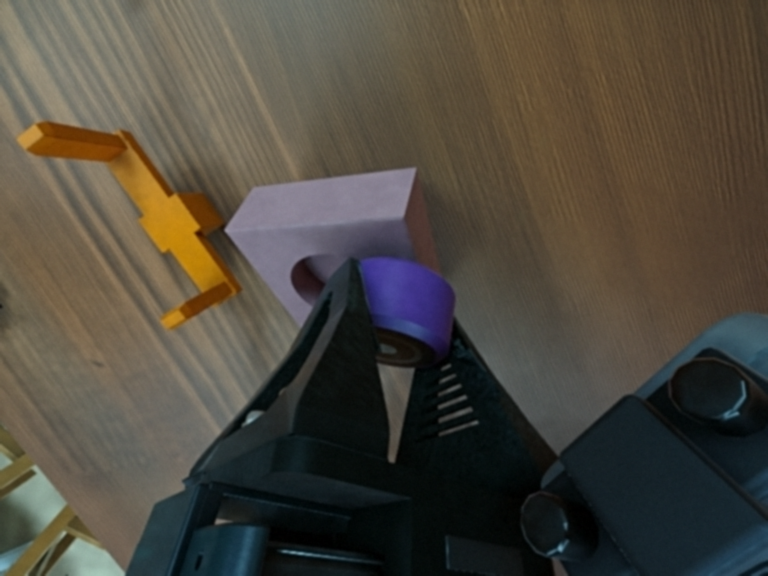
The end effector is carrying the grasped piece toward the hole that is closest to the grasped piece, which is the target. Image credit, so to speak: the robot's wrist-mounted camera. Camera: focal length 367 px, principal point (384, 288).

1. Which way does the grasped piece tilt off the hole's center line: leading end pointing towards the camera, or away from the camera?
Towards
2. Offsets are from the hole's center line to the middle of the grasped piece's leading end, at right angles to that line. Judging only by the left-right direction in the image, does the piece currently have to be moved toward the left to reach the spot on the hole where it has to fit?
Yes
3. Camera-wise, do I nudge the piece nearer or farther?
farther
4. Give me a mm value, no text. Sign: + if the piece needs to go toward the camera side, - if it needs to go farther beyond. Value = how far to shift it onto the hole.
-19.8
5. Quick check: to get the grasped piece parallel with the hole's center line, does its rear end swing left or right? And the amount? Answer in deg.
1.1° left
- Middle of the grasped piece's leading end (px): (398, 285)
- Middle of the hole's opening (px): (342, 291)
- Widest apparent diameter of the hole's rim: 108 px
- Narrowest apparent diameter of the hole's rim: 61 px
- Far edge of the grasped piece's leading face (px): (389, 307)
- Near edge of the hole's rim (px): (348, 257)
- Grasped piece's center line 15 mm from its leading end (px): (391, 319)
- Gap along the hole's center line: 3.2 mm
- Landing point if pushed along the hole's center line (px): (400, 279)
